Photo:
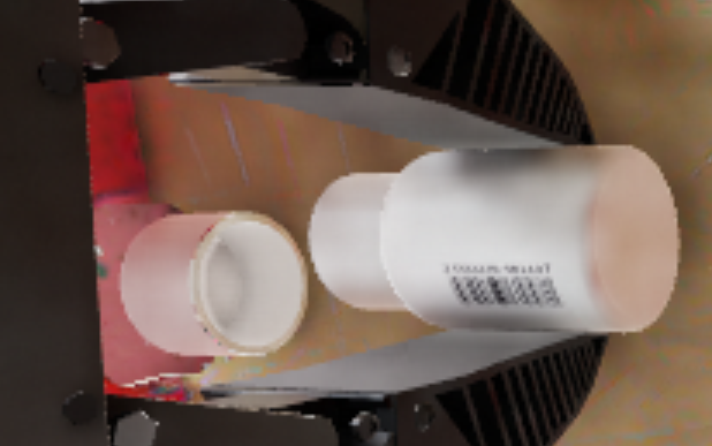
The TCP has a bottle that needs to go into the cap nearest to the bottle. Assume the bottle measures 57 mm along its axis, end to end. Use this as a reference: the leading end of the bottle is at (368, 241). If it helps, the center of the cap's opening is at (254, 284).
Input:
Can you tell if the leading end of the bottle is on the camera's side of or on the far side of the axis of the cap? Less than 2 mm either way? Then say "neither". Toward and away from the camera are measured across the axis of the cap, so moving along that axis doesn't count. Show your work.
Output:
Leading end at (368, 241), cap at (254, 284)
Gap along the axis ≈ 34.4 mm
Pushed straight in, it lands at (200, 244)
Its miss has a component of 51.1 px towards the camera
Scale that way ≈ 4.16 px/mm
Offset = 51.1 / 4.16 = 12.3 mm
=> camera's side

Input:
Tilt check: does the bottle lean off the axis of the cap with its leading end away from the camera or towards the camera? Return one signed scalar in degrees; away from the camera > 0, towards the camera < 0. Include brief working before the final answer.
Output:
If it were straight, the bottle would be seen about 54° from end-on
It's seen about 46° from end-on
Its rear end leans 54 - 46 = 8° towards the camera, so its leading end points away from the camera
=> 8

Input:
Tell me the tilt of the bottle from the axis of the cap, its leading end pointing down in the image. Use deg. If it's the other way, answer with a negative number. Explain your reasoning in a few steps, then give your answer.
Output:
Leading end at (368, 241)
50 mm back along its center line: (602, 239)
If it were straight, that would be at (620, 238)
The difference has a component of 1.8 px down in the image
At about 5.38 px/mm, that's 1.8 / 5.38 = 0.3 mm
Its rear end leans asin(0.3 / 50) = 0° that way
=> 0
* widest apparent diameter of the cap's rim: 125 px
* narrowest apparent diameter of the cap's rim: 102 px
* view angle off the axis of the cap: 49°
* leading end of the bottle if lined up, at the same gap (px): (411, 282)
